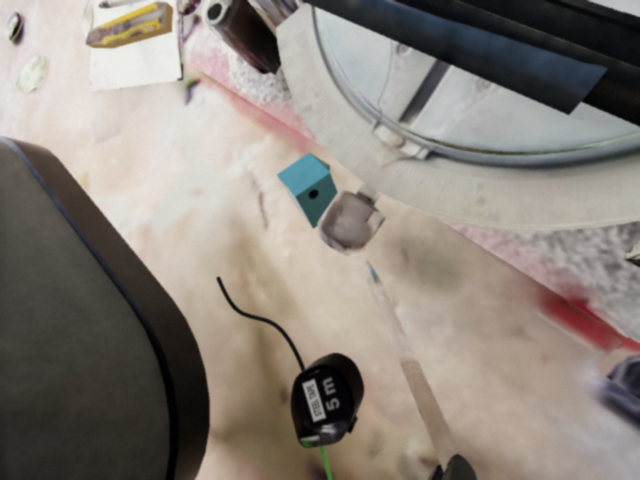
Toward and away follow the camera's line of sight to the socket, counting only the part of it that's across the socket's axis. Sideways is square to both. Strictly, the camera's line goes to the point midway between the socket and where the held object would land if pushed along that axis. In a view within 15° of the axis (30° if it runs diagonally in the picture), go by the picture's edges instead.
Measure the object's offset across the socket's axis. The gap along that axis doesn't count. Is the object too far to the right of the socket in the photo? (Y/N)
N

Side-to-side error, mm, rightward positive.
-5 mm

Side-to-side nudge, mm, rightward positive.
5 mm

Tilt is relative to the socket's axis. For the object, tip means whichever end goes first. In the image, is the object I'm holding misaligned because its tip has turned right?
Yes

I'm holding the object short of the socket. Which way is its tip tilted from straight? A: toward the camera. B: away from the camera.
B

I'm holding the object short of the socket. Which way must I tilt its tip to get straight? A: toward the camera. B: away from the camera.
A

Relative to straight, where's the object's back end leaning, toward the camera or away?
It's leaning toward the camera.

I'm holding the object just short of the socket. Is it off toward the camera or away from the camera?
It's off away from the camera.
